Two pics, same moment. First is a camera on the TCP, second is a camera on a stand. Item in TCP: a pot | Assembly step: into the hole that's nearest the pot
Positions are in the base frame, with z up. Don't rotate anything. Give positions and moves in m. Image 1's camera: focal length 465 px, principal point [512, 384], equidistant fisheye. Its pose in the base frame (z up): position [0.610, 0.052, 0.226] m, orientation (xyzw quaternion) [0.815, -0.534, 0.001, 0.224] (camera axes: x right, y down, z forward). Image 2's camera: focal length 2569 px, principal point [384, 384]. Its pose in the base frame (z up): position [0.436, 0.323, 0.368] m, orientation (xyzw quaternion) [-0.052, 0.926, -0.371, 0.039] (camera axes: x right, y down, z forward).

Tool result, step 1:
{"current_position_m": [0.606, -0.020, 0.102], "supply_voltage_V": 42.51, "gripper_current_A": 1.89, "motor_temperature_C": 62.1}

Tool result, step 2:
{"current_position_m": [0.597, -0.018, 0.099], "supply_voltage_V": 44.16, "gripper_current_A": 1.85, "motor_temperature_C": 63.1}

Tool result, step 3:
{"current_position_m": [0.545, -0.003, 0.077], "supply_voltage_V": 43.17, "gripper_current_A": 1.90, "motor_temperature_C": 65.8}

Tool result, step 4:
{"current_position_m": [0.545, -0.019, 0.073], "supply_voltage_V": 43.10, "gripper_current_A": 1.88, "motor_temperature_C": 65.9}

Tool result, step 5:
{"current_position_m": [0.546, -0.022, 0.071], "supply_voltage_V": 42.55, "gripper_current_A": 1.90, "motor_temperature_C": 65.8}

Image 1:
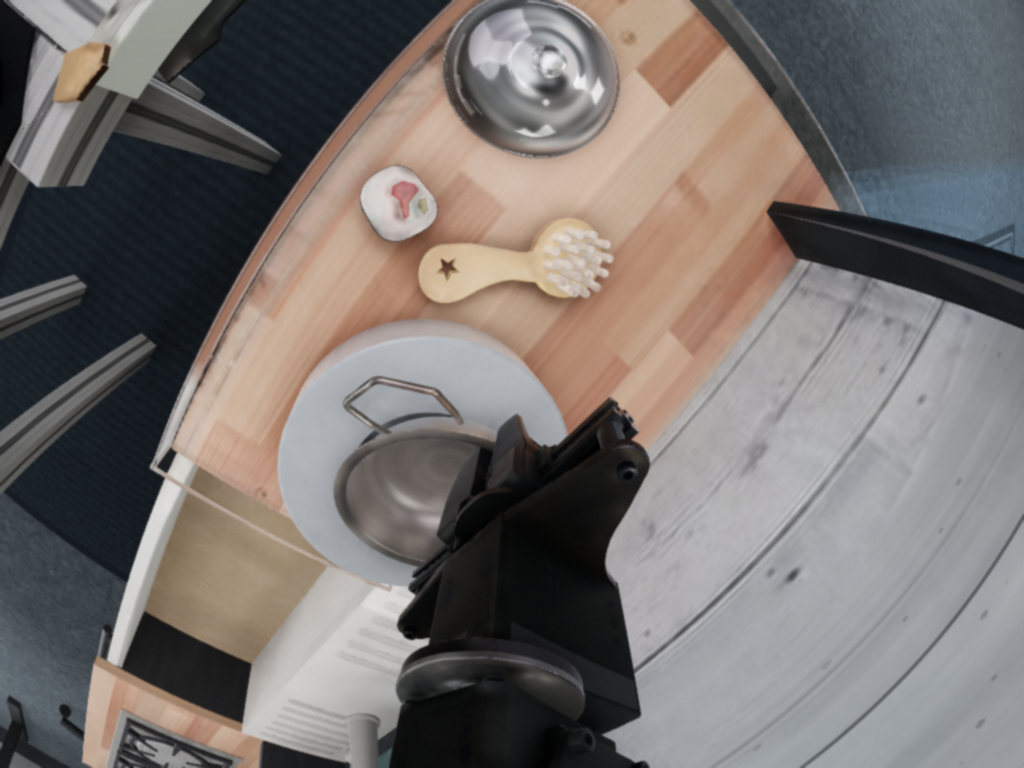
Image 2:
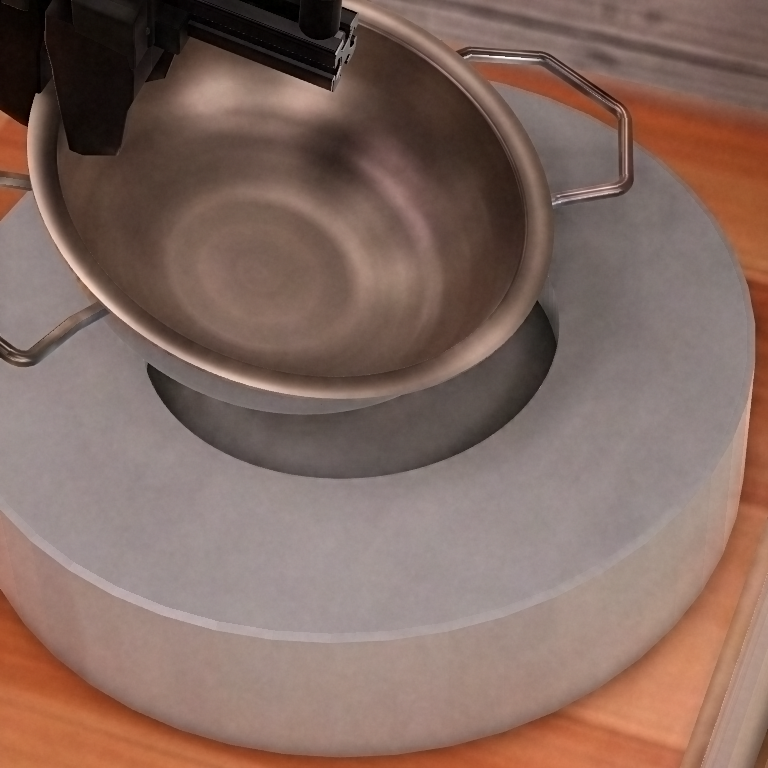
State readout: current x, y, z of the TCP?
[0.546, -0.022, 0.071]
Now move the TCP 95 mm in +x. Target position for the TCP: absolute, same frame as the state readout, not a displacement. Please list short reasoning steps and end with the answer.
Now at [0.546, -0.022, 0.071]
Move by [0.095, 0.000, 0.000]
x: 0.546 + 0.095 = 0.641
y: -0.022 + 0.000 = -0.022
z: 0.071 + 0.000 = 0.071
Final answer: [0.641, -0.022, 0.071]
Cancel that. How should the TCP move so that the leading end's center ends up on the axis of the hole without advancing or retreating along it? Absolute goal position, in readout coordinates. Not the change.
[0.529, -0.019, 0.071]
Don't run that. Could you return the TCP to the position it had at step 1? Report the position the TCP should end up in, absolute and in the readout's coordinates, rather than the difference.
[0.606, -0.020, 0.102]
